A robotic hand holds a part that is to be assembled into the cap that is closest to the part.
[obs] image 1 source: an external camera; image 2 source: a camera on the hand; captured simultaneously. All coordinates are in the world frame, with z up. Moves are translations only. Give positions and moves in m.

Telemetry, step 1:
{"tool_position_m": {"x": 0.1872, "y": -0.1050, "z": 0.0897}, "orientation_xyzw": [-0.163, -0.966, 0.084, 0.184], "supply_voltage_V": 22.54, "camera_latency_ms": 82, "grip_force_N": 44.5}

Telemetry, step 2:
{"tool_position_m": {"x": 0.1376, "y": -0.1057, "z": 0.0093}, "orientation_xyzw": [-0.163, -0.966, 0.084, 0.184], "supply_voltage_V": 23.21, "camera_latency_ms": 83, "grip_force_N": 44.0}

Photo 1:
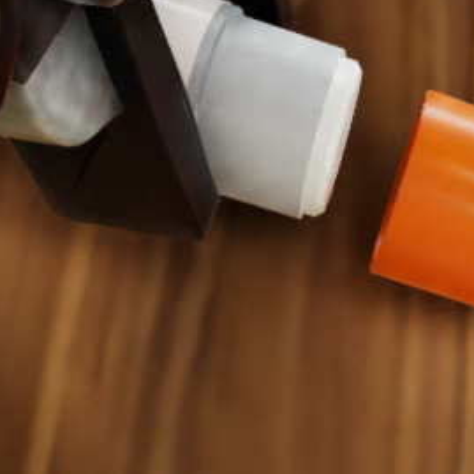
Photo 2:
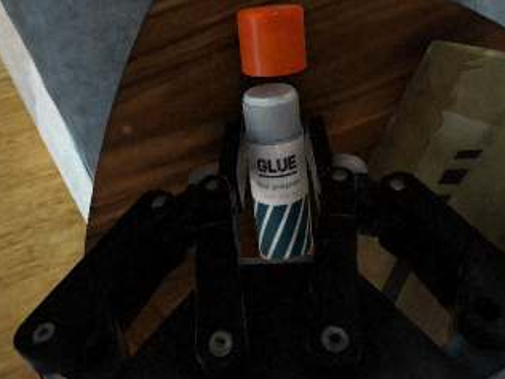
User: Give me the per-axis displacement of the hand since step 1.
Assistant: {"x": -0.0496, "y": -0.0007, "z": -0.0804}

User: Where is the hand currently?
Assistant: {"x": 0.1376, "y": -0.1057, "z": 0.0093}
